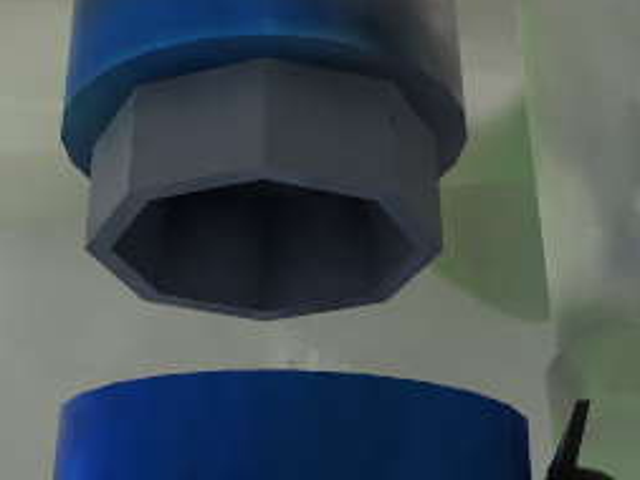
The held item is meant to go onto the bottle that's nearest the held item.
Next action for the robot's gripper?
Tilt the held item's back end 7° closer to the camera, pivoting on its leading end. Shift the held item 1.7 mm left and 2.1 mm closer to the camera. Then guide it straight on.
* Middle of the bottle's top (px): [263, 251]
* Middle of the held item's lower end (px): [293, 425]
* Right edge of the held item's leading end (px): [528, 431]
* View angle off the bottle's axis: 67°
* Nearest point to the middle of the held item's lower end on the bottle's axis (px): [262, 411]
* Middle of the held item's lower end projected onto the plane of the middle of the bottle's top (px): [291, 266]
